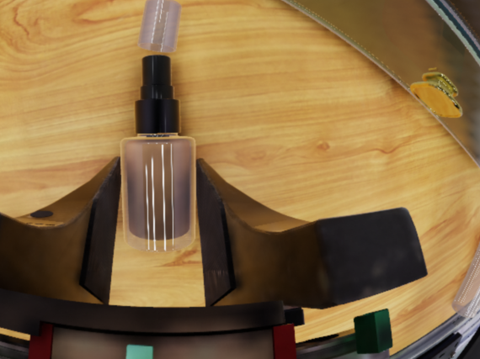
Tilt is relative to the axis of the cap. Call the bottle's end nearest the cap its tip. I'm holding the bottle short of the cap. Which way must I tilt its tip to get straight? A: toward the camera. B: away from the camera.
A
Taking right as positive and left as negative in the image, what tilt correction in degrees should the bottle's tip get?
10°
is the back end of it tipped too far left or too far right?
right
